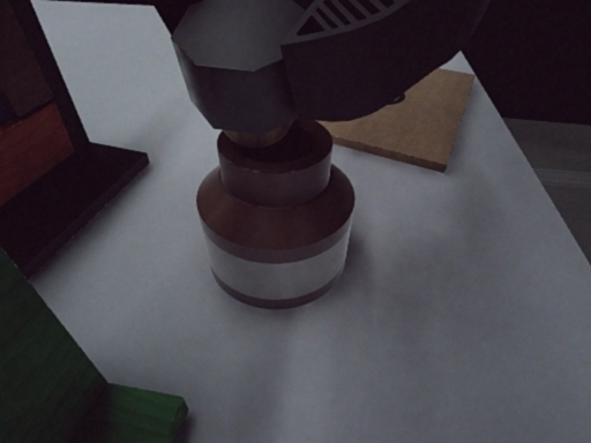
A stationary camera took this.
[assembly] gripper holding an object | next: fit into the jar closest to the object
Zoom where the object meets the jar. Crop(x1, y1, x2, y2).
crop(100, 0, 380, 280)
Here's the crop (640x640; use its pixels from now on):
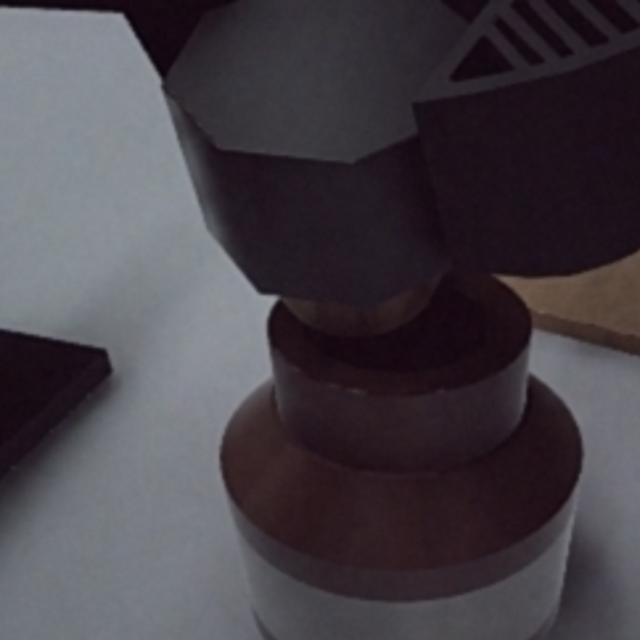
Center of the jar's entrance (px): (400, 316)
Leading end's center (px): (359, 281)
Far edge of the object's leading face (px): (357, 227)
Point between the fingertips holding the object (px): (296, 158)
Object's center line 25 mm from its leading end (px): (334, 97)
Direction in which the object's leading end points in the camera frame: [0.01, 0.52, 0.85]
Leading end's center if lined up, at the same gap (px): (399, 287)
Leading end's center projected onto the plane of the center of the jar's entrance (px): (361, 310)
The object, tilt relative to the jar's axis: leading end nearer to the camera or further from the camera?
Further
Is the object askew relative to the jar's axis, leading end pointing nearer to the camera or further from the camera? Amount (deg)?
Further, 15 degrees
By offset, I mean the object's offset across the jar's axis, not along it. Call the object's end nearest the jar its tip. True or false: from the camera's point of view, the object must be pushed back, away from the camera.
False
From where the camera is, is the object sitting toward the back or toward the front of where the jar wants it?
back
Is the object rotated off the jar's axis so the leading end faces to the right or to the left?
Right
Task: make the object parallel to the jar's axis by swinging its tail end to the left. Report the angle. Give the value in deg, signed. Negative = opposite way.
-3
